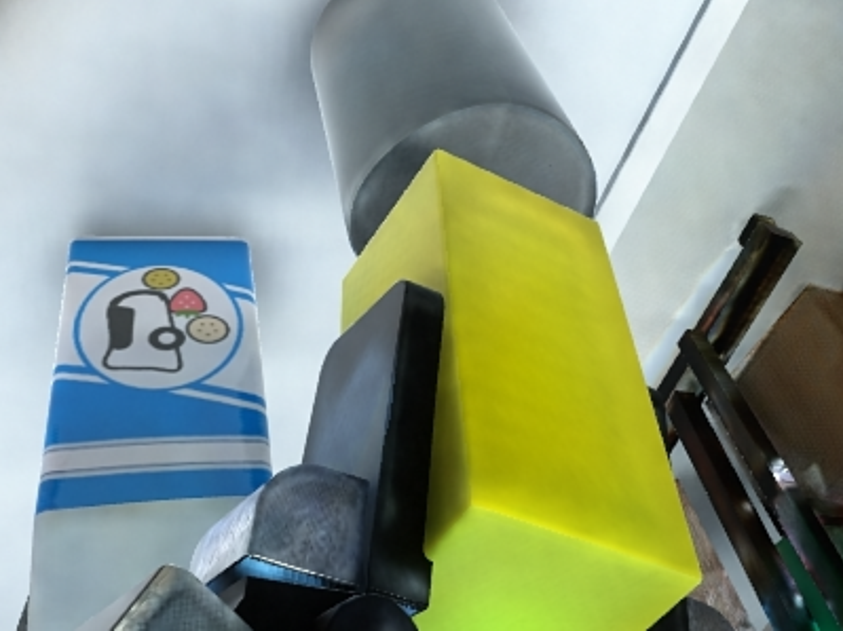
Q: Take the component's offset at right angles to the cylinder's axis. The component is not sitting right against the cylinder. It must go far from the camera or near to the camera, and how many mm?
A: Far from the camera, by 7 mm.
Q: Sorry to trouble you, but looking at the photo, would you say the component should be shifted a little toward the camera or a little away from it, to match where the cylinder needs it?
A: away
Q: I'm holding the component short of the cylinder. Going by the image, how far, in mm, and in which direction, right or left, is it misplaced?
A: 3 mm, left
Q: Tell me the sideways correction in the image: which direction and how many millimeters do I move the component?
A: Right, 3 mm
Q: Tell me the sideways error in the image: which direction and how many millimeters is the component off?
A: Left, 3 mm
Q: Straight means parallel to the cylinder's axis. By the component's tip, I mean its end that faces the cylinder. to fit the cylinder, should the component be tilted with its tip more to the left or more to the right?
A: left
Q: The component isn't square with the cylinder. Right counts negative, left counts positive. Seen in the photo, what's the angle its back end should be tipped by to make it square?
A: -9°
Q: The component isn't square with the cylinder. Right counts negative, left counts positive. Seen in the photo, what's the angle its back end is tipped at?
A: 9°
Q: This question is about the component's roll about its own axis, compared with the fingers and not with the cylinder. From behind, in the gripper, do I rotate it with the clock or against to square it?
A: with
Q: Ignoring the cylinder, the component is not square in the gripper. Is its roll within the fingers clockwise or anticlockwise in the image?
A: Anticlockwise
